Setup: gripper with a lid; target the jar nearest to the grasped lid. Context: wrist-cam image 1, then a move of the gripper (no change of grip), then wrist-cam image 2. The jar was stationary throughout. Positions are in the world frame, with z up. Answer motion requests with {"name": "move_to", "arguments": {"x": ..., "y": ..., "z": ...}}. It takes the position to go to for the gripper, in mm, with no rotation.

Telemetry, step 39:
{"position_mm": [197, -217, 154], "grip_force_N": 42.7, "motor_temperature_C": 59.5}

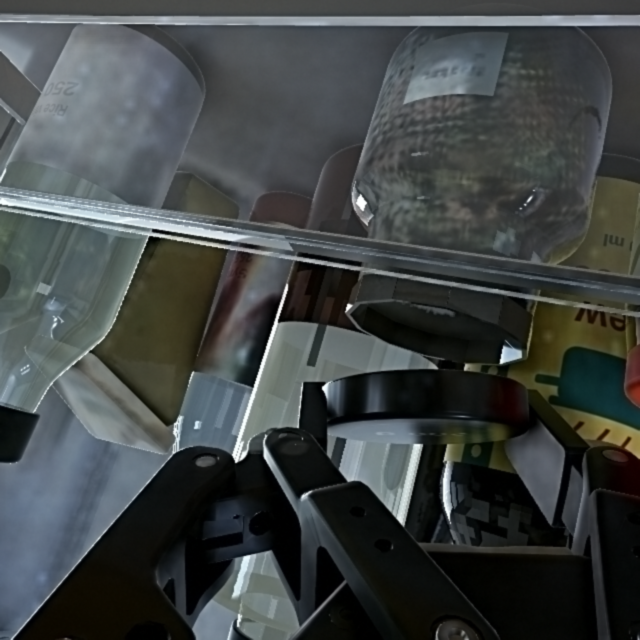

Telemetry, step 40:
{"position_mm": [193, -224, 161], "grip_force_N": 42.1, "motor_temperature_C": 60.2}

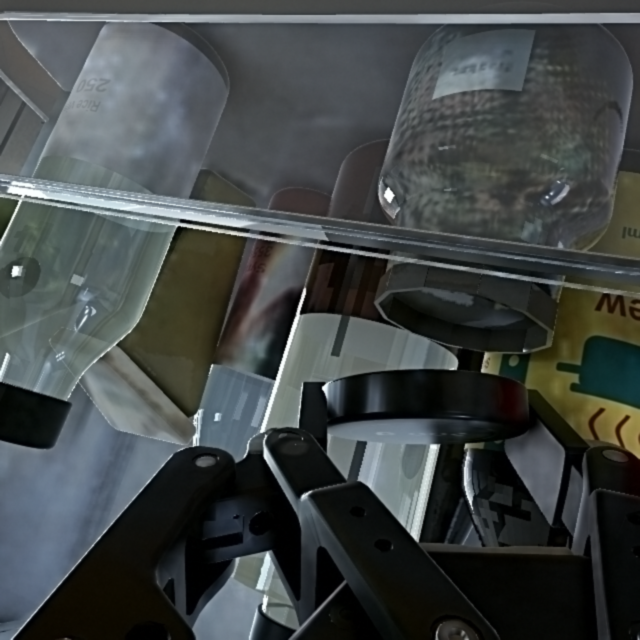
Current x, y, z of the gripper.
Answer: [193, -224, 161]
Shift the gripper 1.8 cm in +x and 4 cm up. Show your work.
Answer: Now at [193, -224, 161]
Move by [18, 0, 40]
x: 193 + 18 = 211
y: -224 + 0 = -224
z: 161 + 40 = 201
Answer: {"name": "move_to", "arguments": {"x": 211, "y": -224, "z": 201}}
